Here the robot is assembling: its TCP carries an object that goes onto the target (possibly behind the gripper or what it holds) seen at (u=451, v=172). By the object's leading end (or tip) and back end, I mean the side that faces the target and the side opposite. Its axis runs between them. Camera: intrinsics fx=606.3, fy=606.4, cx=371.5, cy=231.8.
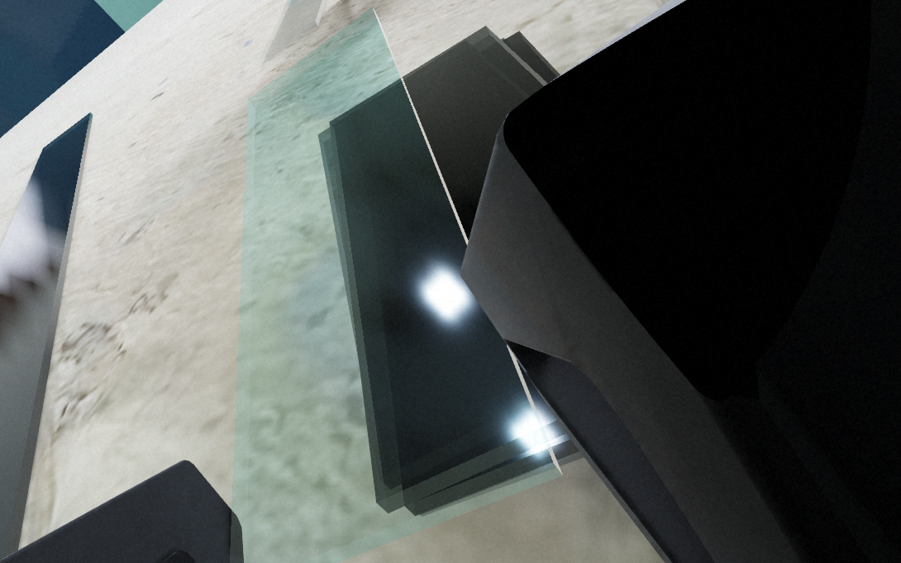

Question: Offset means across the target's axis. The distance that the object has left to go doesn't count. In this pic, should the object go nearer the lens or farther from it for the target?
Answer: Farther

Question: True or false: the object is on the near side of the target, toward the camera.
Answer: True

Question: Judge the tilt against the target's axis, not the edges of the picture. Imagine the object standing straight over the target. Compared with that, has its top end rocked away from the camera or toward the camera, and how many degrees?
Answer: Toward the camera, 7 degrees.

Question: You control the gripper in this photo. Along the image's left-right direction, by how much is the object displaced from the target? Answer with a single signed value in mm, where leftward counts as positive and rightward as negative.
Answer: +25.8 mm

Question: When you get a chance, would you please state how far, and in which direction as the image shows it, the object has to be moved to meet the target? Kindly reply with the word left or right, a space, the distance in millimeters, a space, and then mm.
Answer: right 25.8 mm

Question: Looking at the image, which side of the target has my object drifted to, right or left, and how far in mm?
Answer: Left, 25.8 mm

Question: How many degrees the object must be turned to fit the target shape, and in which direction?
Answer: 2° counterclockwise

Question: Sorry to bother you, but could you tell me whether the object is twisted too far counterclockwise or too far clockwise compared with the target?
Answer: Clockwise

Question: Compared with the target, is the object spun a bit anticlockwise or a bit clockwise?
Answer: clockwise
